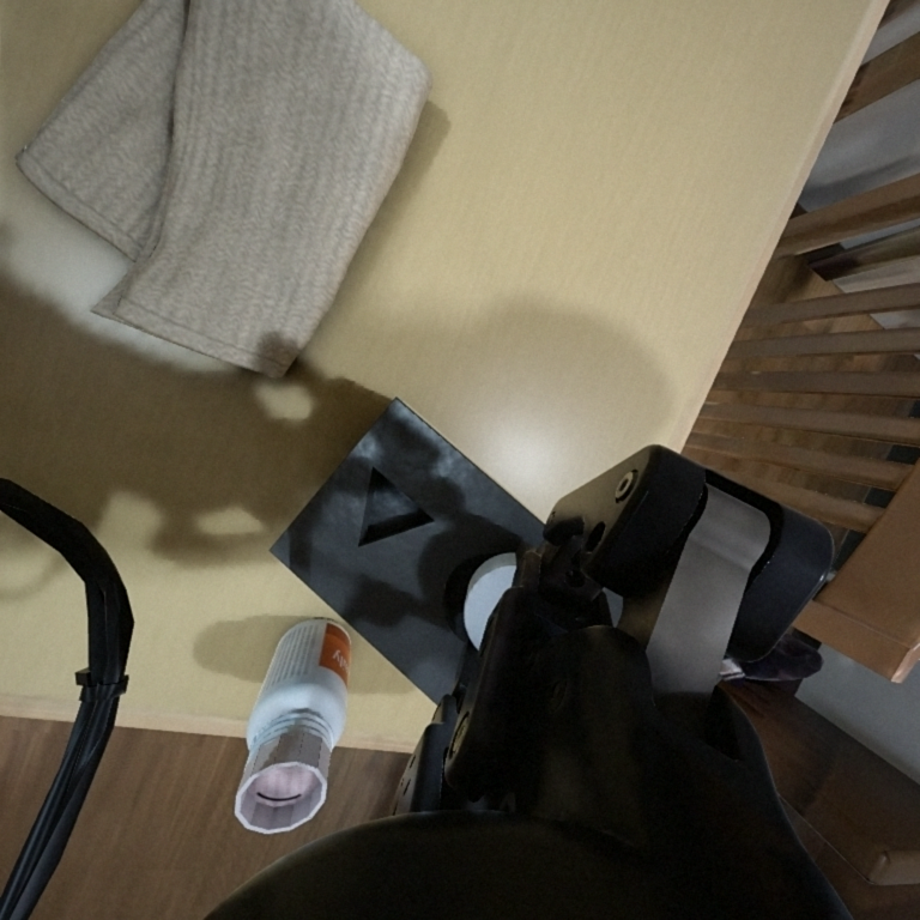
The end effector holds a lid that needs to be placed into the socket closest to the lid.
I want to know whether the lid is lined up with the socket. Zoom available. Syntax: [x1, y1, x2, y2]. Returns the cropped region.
[420, 480, 650, 710]
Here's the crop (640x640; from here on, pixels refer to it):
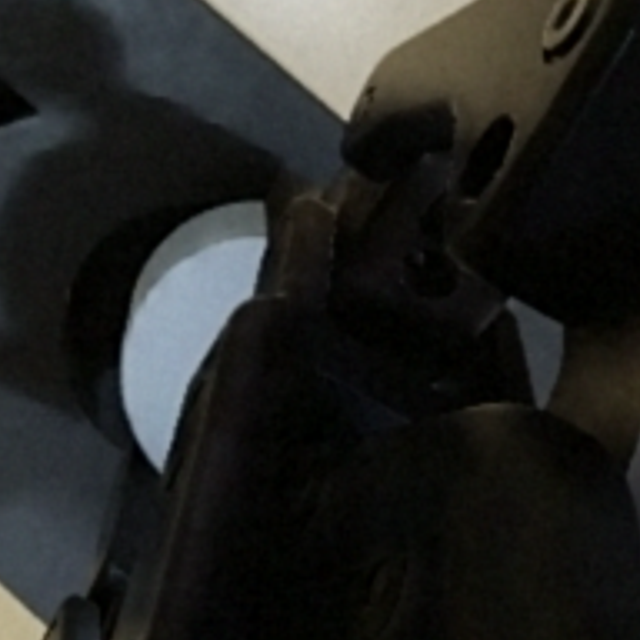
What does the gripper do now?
Tilt the lid's tail end 2.2° right, pivoting on its leading end. Shift the lid 11.1 mm left and 3.4 mm to the far side. Then guide it straight in.
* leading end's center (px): (261, 333)
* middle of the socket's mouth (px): (196, 340)
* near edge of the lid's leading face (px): (248, 201)
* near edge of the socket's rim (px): (182, 204)
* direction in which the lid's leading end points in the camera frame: [0.12, -0.02, 0.99]
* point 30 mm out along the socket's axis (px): (198, 430)
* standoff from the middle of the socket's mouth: 6.7 mm
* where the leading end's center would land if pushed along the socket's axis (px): (258, 317)
